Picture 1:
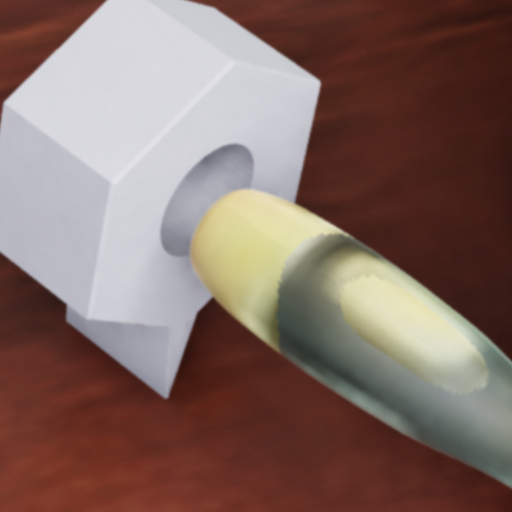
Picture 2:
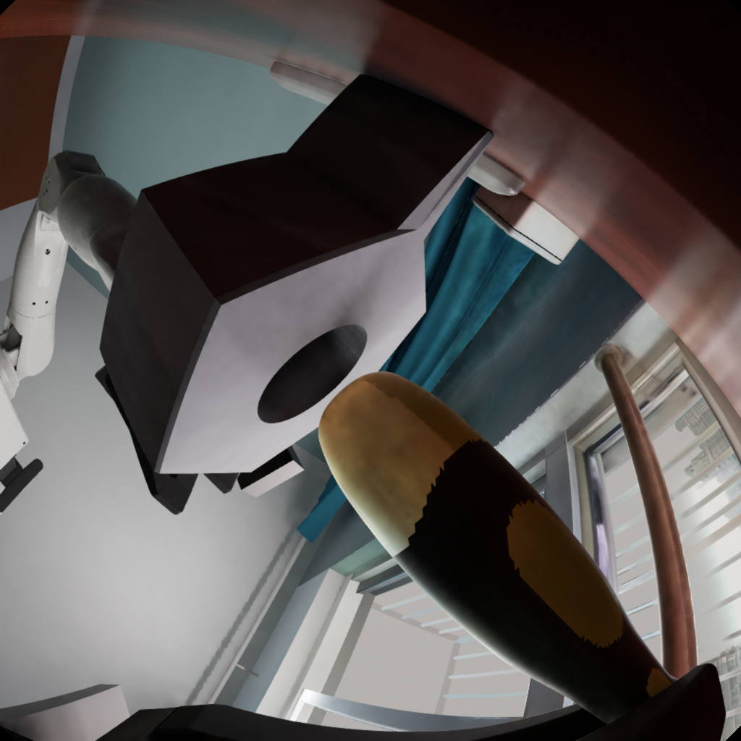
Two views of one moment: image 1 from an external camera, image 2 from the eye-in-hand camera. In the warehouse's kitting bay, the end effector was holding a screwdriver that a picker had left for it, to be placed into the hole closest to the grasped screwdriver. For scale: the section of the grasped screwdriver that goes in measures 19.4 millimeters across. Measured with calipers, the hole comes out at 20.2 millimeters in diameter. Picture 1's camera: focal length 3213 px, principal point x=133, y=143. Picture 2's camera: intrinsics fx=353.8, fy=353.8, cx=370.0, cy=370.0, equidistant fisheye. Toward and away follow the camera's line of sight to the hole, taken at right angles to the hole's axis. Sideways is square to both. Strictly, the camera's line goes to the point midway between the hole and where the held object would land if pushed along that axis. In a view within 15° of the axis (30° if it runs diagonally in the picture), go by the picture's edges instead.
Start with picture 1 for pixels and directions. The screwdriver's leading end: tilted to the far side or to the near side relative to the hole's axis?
Near side
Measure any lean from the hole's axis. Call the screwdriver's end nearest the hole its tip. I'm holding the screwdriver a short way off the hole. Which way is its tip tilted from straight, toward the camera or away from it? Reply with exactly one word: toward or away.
toward
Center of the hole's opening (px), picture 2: x=315, y=377
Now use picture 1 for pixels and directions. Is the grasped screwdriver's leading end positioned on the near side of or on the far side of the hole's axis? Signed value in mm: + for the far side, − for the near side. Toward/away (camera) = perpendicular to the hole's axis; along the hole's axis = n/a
-3.4
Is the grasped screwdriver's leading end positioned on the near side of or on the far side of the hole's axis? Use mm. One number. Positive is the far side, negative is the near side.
-3.4
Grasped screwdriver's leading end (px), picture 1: x=210, y=221
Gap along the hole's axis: 4.4 mm
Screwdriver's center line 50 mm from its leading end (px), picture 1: x=470, y=403
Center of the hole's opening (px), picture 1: x=207, y=200
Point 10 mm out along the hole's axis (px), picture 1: x=254, y=234
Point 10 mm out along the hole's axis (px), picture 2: x=359, y=427
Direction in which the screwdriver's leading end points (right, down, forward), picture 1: [-0.75, -0.52, 0.42]
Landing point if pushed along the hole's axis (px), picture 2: x=329, y=376
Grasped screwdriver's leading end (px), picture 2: x=347, y=396
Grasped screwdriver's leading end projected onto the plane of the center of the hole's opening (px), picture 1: x=189, y=206
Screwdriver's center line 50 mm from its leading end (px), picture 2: x=571, y=633
